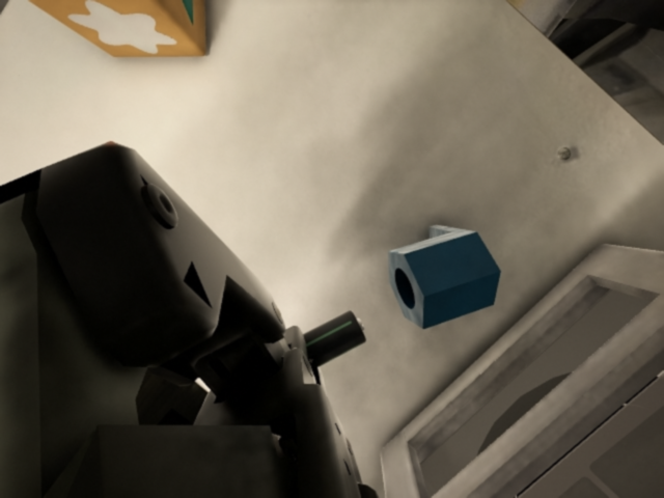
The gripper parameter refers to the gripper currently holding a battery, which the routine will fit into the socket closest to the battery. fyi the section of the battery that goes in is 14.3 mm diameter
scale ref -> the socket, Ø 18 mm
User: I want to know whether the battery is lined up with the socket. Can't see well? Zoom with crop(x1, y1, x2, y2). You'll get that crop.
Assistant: crop(270, 220, 460, 410)
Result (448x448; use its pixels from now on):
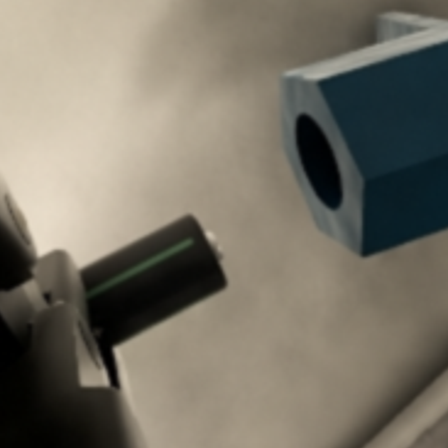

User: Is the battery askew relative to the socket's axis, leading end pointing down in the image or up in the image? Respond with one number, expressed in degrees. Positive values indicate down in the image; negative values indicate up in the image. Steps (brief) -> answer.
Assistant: Leading end at (217, 244)
20 mm back along its center line: (112, 297)
If it were straight, that would be at (105, 281)
The difference has a component of 18.1 px down in the image
At about 6.12 px/mm, that's 18.1 / 6.12 = 3.0 mm
Its rear end leans asin(3.0 / 20) = 9° that way, so its leading end points up in the image
Final answer: -9

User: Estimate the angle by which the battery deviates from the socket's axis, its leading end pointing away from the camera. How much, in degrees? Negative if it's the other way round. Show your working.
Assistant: If it were straight, the battery would be seen about 80° from end-on
It's seen about 87° from end-on
Its rear end leans 87 - 80 = 7° away from the camera, so its leading end points towards the camera
Final answer: -7

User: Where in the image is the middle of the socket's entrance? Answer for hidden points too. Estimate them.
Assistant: (317, 161)

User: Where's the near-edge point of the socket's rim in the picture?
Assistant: (334, 154)

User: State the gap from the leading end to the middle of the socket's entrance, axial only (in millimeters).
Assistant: 22.1

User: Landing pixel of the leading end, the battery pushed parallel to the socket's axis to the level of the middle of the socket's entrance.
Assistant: (333, 205)

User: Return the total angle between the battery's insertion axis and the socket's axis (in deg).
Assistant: 11
